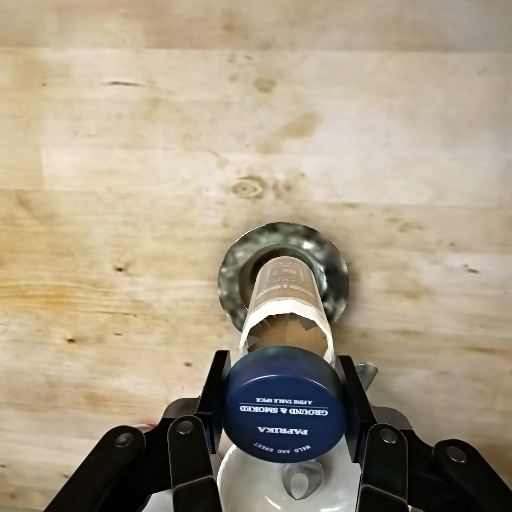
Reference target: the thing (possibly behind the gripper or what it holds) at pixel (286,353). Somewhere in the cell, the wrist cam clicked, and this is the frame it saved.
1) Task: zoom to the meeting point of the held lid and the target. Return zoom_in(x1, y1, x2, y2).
zoom_in(170, 240, 410, 480)
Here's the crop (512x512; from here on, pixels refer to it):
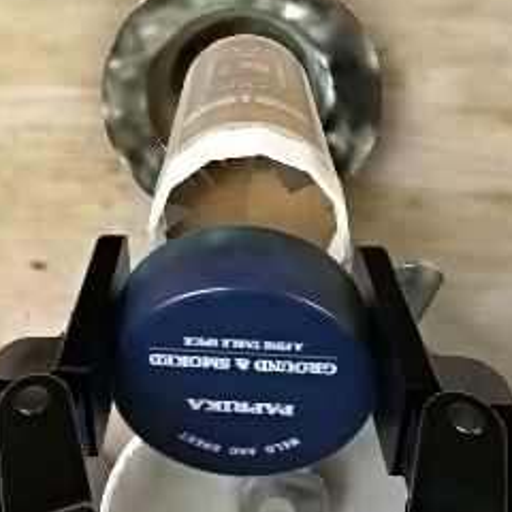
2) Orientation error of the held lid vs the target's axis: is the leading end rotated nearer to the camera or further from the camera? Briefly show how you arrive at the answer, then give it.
Leading end at (240, 324)
10 mm back along its center line: (240, 364)
If it were straight, that would be at (240, 357)
The difference has a component of 7.6 px further from the camera
At about 4.4 px/mm, that's 7.6 / 4.4 = 1.7 mm
Its rear end leans asin(1.7 / 10) = 10° that way, so its leading end points nearer to the camera
So: Nearer
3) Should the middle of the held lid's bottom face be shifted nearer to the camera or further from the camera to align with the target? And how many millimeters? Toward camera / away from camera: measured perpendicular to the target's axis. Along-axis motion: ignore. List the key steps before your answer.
Leading end at (240, 324), target at (248, 242)
Gap along the axis ≈ 14.0 mm
Pushed straight on, it lands at (239, 284)
Its miss has a component of 42.1 px further from the camera
Scale that way ≈ 3.94 px/mm
Offset = 42.1 / 3.94 = 10.7 mm
So: 10.7 mm nearer
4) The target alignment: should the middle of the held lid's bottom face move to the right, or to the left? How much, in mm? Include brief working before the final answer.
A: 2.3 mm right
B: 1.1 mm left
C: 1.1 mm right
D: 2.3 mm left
Leading end at (240, 324), target at (248, 242)
Gap along the axis ≈ 14.0 mm
Pushed straight on, it lands at (239, 284)
Its miss has a component of 10.0 px to the left
Scale that way ≈ 4.43 px/mm
Offset = 10.0 / 4.43 = 2.3 mm
So: A
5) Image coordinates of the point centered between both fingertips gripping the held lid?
(240, 263)
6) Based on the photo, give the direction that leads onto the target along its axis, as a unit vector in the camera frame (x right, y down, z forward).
[0.07, -0.24, 0.97]
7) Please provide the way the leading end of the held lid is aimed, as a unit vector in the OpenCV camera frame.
[0.07, -0.40, 0.91]
